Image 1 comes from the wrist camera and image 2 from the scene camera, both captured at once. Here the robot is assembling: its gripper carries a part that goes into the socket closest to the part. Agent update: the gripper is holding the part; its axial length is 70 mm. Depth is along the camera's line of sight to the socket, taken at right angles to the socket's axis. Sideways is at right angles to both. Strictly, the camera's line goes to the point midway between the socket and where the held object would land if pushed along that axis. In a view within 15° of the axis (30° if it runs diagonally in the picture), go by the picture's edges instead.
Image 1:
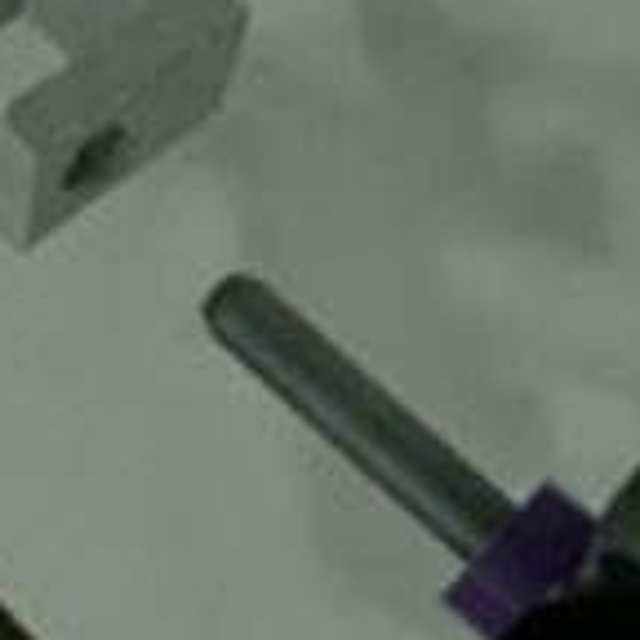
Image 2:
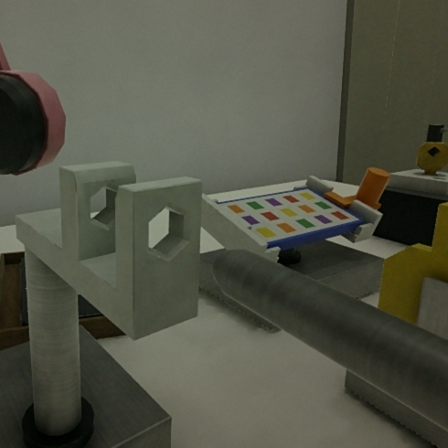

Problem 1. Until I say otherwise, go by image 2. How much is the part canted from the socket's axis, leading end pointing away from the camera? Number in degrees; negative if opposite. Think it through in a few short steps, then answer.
Leading end at x=224, y=265
20 mm back along its center line: x=342, y=328
If it were straight, that would be at x=347, y=320
The difference has a component of 1.8 px nearer to the camera
At about 3.83 px/mm, that's 1.8 / 3.83 = 0.5 mm
Its back end leans asin(0.5 / 20) = 1° that way, so its leading end points further from the camera
Answer: 1
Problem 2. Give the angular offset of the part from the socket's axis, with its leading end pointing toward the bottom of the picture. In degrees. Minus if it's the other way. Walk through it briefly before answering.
Leading end at x=224, y=265
20 mm back along its center line: x=342, y=328
If it were straight, that would be at x=347, y=320
The difference has a component of 8.6 px toward the bottom of the picture
At about 8.24 px/mm, that's 8.6 / 8.24 = 1.0 mm
Its back end leans asin(1.0 / 20) = 3° that way, so its leading end points toward the top of the picture
Answer: -3
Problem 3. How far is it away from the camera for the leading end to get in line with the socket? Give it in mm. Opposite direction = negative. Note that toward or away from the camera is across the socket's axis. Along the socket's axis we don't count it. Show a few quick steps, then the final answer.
Image 2: leading end at x=224, y=265, socket at x=169, y=232
Image 1: leading end at x=217, y=290, socket at x=98, y=159
Let g be the gap along the axis, d the offset away from image 2's camera, and s the offset downward in image 2
s ≈ 1.5 mm
In image 2 it looks 10.3 mm out along the axis: 0.68 g + 0.73 d - 0.01 s = 10.3
In image 1 it looks 18.2 mm out along the axis: 0.94 g - 0.18 d + 0.31 s = 18.2
Solving: g = 18.3 mm, d = -2.9 mm
Answer: 2.9
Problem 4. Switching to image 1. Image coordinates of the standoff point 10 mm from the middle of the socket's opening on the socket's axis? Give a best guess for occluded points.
x=165, y=220
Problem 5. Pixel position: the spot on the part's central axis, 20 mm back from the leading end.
x=360, y=419
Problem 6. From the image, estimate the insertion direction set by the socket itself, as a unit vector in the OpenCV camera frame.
[-0.72, -0.62, 0.31]
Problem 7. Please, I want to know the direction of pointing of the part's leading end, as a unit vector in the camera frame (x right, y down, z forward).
[-0.73, -0.63, 0.26]
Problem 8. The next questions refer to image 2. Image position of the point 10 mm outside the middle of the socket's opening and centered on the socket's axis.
x=203, y=246
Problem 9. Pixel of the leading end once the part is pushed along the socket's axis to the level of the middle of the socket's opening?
x=156, y=235
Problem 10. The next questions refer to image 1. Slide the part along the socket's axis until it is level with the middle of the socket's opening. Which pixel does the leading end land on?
x=94, y=178
